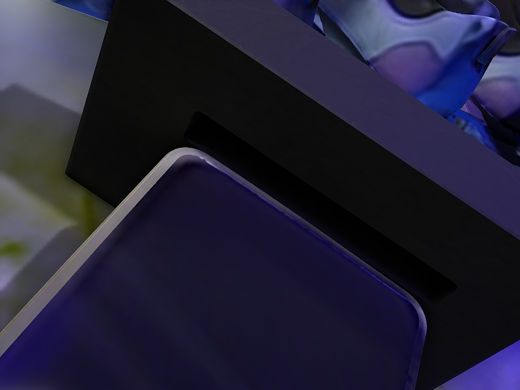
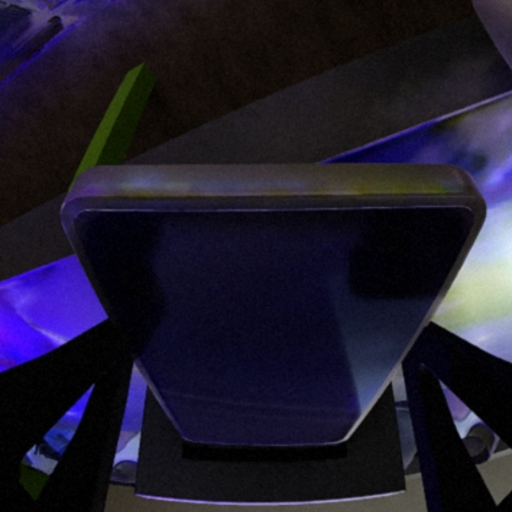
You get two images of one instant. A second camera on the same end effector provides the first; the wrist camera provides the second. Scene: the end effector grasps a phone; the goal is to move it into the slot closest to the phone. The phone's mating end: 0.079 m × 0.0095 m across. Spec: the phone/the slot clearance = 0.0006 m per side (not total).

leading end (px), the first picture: (301, 230)
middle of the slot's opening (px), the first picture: (318, 210)
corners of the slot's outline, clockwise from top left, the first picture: (196, 108), (460, 286), (433, 306), (182, 137)
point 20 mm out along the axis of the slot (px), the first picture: (293, 261)
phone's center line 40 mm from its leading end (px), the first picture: (240, 351)
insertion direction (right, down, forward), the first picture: [0.36, -0.56, 0.74]
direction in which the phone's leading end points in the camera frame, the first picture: [0.38, -0.60, 0.71]
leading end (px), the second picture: (264, 436)
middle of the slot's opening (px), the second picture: (264, 451)
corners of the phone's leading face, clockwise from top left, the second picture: (194, 425), (335, 426), (336, 444), (192, 442)
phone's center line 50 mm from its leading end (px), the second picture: (266, 405)
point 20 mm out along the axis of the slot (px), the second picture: (265, 444)
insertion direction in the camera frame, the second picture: [0.01, 0.72, 0.69]
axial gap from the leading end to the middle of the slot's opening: 1.8 mm
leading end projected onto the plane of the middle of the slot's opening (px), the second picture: (264, 437)
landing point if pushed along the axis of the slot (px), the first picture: (303, 226)

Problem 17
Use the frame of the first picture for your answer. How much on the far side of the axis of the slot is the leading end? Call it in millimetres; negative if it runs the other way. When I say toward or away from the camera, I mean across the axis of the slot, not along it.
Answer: 7.2

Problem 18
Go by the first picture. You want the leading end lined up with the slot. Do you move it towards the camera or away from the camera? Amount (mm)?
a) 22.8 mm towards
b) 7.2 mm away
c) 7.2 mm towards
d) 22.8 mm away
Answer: c

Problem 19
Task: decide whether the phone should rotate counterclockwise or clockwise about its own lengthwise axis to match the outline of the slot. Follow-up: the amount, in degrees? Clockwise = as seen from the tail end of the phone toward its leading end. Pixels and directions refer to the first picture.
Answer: counterclockwise, 1 deg

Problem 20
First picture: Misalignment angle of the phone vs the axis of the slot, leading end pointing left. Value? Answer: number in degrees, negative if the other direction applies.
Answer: 0

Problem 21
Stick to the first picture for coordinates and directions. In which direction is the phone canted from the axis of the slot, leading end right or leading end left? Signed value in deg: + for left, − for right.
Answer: 0

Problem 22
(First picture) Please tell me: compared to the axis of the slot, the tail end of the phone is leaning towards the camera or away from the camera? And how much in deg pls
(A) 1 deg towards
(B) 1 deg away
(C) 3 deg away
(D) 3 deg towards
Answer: C

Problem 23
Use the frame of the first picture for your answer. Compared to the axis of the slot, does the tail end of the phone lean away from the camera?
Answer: yes
